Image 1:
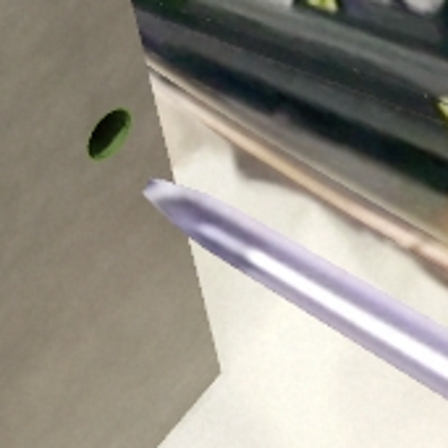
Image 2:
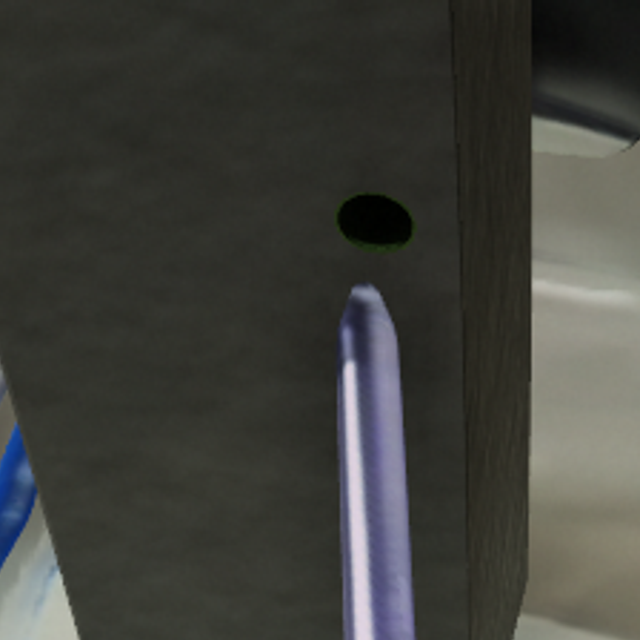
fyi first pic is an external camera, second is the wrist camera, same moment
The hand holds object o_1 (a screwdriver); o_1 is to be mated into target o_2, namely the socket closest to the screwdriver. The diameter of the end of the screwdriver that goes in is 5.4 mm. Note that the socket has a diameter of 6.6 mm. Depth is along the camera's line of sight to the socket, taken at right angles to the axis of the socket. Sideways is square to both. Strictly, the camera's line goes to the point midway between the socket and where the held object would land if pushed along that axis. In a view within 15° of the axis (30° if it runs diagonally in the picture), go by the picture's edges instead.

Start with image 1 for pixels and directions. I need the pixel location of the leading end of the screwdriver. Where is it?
(148, 185)

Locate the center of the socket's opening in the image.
(109, 134)

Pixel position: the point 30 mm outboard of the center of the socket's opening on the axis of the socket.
(355, 337)

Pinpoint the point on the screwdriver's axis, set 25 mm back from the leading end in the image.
(382, 324)

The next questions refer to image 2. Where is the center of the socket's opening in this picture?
(375, 223)

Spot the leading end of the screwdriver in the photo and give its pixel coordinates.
(364, 290)

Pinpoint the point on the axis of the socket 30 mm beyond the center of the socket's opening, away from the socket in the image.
(300, 404)

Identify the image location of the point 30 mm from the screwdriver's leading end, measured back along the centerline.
(376, 516)

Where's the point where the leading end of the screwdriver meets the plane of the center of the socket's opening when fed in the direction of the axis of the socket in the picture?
(376, 261)

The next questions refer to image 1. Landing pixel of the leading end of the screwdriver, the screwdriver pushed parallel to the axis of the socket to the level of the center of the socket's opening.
(116, 158)

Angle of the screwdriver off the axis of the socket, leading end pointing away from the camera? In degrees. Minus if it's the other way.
-11

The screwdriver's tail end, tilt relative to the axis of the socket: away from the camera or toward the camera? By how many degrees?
Away, 11°

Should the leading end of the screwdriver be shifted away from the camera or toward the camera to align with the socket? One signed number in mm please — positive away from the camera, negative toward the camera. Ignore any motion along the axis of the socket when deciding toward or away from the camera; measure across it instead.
-4

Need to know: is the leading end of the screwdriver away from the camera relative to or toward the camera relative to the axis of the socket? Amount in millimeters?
Away, 4 mm

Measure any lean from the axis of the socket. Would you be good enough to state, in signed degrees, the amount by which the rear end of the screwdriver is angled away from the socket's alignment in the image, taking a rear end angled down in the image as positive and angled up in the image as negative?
-10°
